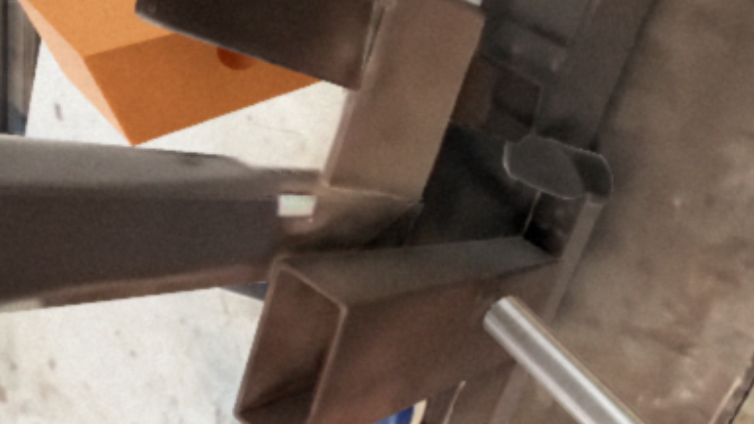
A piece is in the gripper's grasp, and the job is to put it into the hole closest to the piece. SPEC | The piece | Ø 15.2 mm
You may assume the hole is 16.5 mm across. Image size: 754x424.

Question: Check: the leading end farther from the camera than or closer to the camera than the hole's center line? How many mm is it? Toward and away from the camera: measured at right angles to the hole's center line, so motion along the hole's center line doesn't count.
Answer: Farther, 5.9 mm
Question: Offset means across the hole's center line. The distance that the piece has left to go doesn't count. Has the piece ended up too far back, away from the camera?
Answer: Yes
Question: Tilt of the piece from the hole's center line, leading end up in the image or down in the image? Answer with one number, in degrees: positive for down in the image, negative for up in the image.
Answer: 0.1
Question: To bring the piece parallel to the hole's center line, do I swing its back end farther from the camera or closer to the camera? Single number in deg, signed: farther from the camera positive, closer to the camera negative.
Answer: 10.8
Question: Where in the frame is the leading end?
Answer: x=500, y=311
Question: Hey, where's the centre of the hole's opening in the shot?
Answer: x=241, y=49
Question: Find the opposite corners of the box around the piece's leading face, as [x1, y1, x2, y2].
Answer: [481, 294, 517, 329]
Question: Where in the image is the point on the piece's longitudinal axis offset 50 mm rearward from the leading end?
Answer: x=599, y=408
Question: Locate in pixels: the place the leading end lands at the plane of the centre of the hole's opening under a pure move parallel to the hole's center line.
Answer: x=246, y=64
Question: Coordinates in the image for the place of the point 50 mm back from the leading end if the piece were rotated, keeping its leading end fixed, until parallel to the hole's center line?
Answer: x=603, y=412
